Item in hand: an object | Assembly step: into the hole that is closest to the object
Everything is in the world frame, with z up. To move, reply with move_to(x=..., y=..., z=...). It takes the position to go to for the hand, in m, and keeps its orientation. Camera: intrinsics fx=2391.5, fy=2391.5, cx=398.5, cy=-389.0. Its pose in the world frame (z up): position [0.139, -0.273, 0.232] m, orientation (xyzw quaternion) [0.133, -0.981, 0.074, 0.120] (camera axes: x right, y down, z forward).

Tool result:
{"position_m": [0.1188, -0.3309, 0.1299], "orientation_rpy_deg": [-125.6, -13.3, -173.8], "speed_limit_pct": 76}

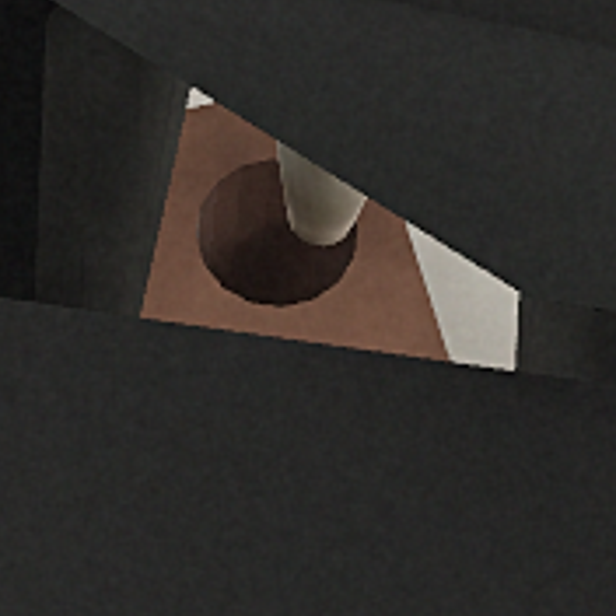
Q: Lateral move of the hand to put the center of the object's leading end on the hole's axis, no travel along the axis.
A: move_to(x=0.1219, y=-0.3306, z=0.1291)
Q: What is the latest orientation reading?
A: [-125.6, -13.3, -173.8]
